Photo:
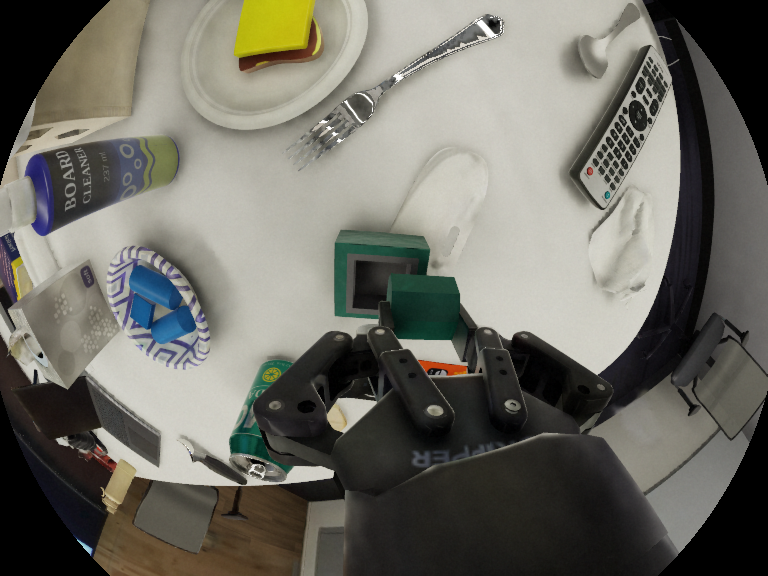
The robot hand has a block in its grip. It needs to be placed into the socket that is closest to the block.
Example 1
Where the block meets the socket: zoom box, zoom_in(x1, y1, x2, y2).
zoom_in(310, 190, 510, 390)
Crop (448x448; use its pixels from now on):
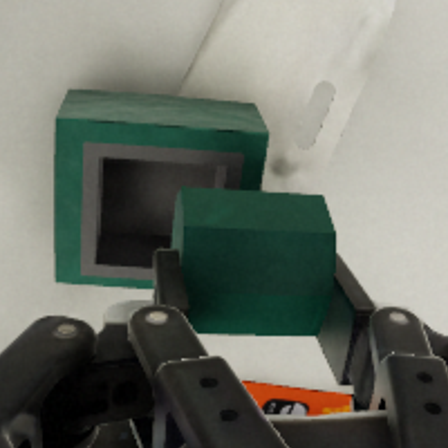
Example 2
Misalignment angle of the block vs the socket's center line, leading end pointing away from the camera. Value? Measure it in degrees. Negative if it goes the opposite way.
-12
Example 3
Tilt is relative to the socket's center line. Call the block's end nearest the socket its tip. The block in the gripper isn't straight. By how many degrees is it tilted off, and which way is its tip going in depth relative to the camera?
12°, tip toward the camera
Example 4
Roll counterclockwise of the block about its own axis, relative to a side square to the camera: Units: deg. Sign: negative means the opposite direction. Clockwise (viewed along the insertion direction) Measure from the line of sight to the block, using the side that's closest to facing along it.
-16
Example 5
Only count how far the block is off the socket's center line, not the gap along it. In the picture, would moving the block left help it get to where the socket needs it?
Yes
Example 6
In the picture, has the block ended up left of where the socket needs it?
No
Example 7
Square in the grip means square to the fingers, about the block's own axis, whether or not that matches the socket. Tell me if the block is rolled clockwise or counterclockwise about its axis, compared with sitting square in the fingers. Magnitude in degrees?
clockwise, 1 degree
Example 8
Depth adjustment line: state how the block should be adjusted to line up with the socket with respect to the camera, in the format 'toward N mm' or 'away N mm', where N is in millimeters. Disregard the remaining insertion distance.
away 3.1 mm
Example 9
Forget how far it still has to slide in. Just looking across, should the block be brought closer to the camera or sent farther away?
farther away
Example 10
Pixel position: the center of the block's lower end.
(239, 218)
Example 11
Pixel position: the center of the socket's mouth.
(158, 217)
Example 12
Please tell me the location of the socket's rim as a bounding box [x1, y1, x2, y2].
[95, 157, 227, 272]
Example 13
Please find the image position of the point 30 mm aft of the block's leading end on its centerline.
(250, 290)
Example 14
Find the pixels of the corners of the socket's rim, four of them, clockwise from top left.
(98, 157), (227, 166), (212, 272), (95, 264)
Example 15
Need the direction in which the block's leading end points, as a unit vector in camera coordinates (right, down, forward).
[-0.02, -0.64, 0.77]
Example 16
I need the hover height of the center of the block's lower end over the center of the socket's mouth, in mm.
13.5 mm
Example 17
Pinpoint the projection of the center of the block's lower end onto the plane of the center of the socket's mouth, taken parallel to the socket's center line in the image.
(234, 199)
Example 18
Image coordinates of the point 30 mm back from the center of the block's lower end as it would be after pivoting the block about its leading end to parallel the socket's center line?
(252, 272)
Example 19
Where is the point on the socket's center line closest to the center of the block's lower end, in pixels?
(158, 237)
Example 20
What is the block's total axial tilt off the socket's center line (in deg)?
12 degrees
